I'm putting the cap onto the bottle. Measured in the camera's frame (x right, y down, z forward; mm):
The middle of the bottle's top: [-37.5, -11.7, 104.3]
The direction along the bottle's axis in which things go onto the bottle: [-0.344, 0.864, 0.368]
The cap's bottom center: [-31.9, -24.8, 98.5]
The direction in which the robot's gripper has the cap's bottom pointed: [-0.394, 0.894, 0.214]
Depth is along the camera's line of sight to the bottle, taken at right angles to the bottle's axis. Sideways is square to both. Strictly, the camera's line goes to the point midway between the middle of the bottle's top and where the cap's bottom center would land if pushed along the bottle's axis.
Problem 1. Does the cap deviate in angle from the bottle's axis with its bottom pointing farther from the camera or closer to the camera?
closer

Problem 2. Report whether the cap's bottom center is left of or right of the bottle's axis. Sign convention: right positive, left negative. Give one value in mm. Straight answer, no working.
0.3

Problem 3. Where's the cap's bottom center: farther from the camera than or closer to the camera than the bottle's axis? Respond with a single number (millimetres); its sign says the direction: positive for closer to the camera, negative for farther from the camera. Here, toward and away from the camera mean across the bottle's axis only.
0.2

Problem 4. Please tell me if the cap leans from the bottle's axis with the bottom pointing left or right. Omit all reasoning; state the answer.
left
